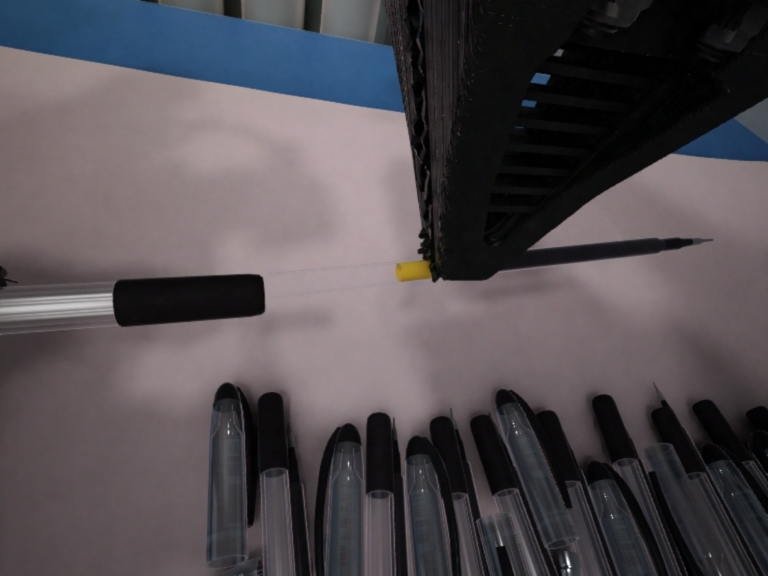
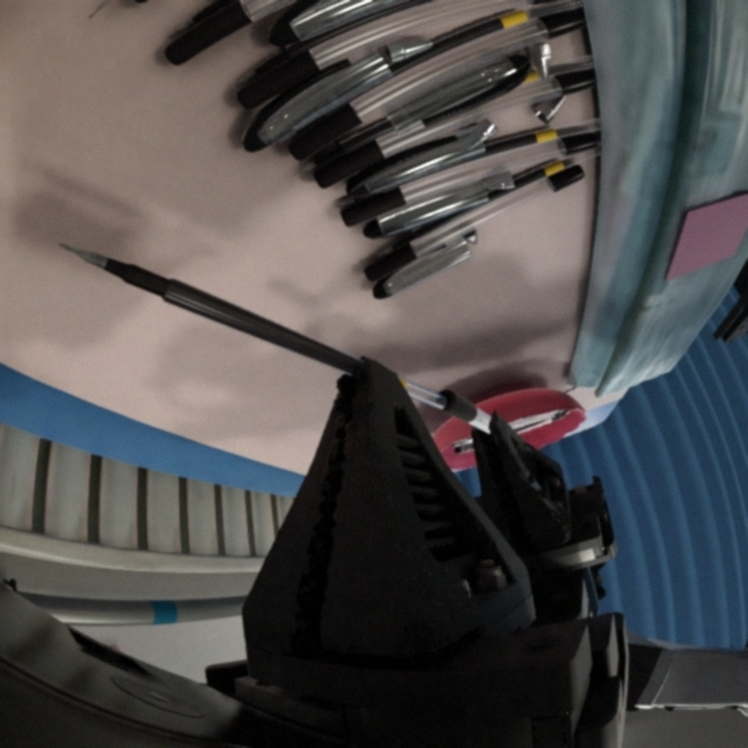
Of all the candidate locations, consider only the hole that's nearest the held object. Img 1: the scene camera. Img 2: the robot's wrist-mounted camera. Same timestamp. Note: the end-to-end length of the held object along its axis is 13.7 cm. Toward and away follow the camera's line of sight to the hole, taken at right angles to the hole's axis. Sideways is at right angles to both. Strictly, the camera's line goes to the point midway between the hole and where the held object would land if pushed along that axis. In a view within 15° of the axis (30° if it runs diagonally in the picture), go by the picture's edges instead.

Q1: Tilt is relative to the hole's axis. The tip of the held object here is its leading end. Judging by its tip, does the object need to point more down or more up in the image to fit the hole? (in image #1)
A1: up

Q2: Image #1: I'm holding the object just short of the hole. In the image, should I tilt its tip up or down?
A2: Up

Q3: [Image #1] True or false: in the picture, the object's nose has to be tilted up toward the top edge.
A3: True

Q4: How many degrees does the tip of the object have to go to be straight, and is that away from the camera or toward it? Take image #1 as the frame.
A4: 3°, toward the camera

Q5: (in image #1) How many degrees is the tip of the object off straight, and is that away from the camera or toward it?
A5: 3°, away from the camera

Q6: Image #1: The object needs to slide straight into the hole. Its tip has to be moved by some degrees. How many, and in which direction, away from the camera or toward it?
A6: 3 degrees, toward the camera.

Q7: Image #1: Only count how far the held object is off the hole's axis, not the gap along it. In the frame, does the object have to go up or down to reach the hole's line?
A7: It has to go down in the frame.
